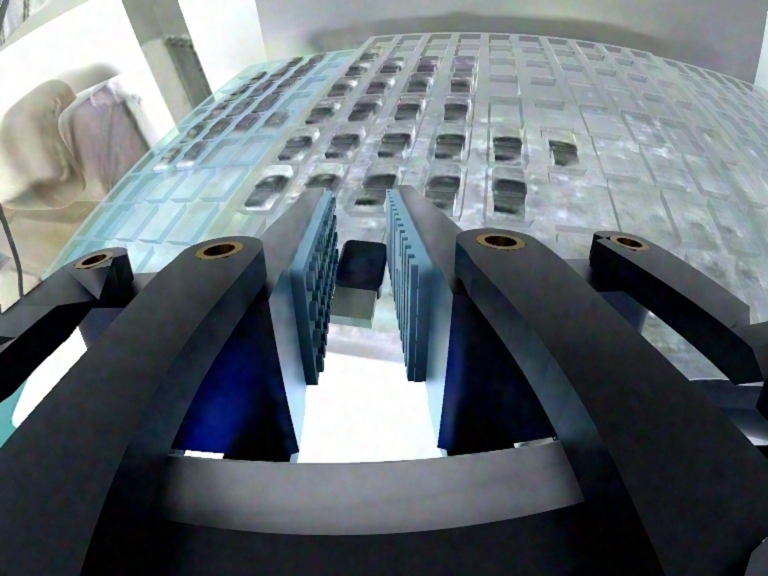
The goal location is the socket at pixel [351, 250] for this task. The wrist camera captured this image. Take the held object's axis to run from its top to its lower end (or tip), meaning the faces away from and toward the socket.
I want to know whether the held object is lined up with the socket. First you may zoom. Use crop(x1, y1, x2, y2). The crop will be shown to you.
crop(220, 190, 520, 490)
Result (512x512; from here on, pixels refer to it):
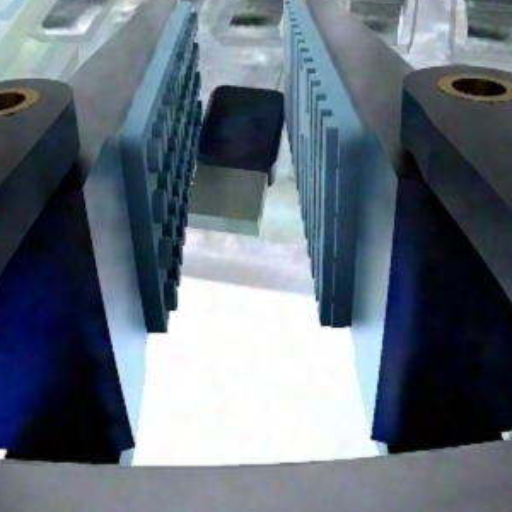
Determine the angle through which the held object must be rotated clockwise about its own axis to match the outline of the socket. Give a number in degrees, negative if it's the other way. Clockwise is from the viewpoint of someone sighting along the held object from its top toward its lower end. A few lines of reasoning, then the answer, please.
Across its lower end, its midline runs from [199, 164] to [278, 173]
Matched to the socket, that would run from [200, 161] to [277, 176]
So it's rolled about 5° anticlockwise
=> 5
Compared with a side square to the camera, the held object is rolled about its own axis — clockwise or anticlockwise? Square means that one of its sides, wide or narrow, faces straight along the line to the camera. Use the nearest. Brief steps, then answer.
Across its lower end, its midline runs from [199, 164] to [278, 173]
Square to the camera, that would run from [198, 171] to [278, 165]
So it's rolled about 14° clockwise
=> Clockwise
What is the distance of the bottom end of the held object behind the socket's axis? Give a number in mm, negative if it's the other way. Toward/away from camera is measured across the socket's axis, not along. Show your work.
Lower end at [238, 168], socket at [224, 103]
Gap along the axis ≈ 5.4 mm
Pushed straight in, it lands at [244, 186]
Its miss has a component of 85.2 px toward the viewer
Scale that way ≈ 3.77 px/mm
Offset = 85.2 / 3.77 = 22.6 mm
=> -22.6
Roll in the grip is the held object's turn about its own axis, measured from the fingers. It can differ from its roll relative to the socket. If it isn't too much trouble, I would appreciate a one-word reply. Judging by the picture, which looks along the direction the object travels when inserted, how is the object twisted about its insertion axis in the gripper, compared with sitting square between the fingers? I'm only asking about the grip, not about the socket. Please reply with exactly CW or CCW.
CW
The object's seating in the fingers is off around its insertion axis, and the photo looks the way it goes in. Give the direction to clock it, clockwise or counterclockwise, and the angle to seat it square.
counterclockwise, 11°
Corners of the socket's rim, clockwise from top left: [205, 46], [287, 49], [247, 173], [154, 163]
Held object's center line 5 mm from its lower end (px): [237, 150]
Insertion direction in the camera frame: [0.15, 0.61, 0.78]
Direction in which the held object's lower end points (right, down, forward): [-0.01, 0.62, 0.79]
